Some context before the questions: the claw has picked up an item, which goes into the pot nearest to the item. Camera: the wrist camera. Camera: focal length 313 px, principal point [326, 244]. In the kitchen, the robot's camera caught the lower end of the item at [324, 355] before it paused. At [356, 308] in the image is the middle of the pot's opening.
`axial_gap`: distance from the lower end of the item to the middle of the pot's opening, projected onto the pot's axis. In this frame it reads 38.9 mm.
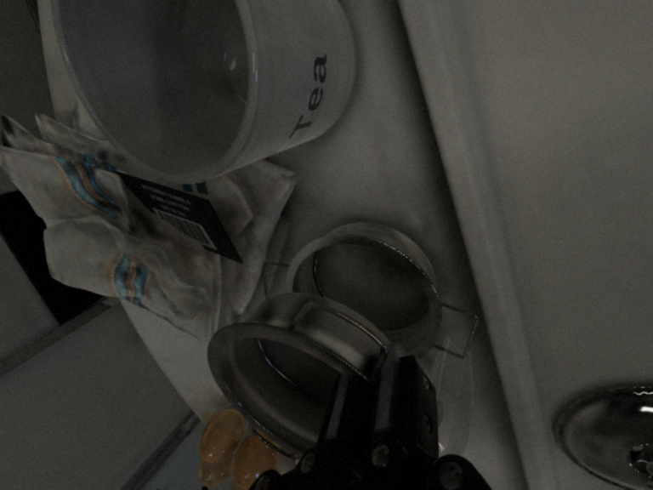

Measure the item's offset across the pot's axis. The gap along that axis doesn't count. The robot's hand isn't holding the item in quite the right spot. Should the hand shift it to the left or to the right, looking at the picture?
It should shift it to the right.
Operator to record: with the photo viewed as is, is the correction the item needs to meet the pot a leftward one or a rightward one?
Rightward
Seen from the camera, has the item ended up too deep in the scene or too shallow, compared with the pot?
Too deep
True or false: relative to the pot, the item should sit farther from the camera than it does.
False
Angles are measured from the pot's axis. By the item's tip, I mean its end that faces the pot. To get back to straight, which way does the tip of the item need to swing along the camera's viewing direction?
Away from the camera
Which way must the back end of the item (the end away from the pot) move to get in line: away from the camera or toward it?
Toward it
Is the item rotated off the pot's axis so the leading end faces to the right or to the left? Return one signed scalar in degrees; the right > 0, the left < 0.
0
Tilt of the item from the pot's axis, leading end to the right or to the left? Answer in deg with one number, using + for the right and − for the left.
0
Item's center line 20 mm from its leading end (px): [307, 388]
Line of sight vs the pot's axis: 42°
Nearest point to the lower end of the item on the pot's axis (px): [333, 354]
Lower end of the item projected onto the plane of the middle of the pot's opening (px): [348, 309]
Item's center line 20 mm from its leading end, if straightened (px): [308, 386]
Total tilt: 6°
